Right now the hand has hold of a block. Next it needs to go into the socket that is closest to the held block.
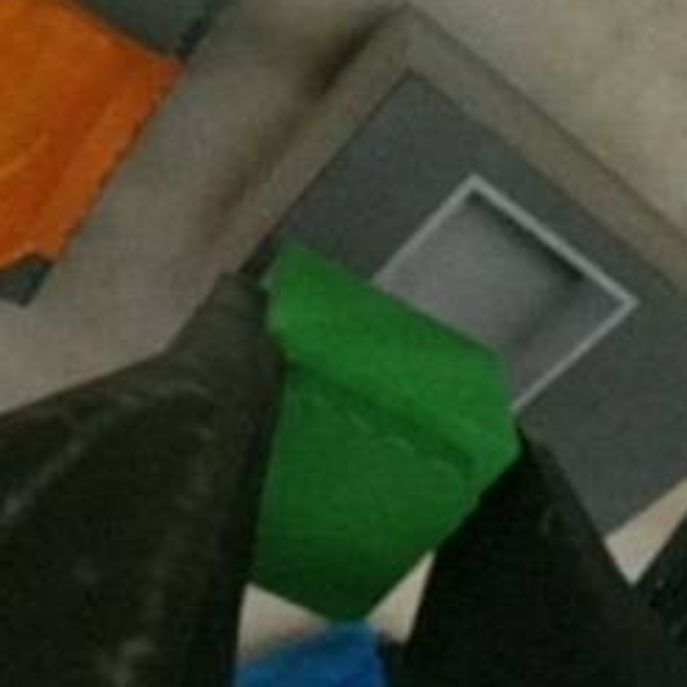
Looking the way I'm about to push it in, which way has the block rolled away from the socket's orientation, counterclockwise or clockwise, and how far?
Counterclockwise, 6°.

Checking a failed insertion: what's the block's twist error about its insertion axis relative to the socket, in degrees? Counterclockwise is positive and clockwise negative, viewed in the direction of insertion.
6°

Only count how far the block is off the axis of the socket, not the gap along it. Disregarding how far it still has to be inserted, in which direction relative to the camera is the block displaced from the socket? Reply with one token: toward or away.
toward

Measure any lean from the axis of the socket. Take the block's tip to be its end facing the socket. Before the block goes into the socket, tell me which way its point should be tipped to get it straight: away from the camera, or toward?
Toward

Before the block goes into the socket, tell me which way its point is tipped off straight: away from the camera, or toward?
Away

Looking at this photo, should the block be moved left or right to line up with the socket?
It should be moved right.
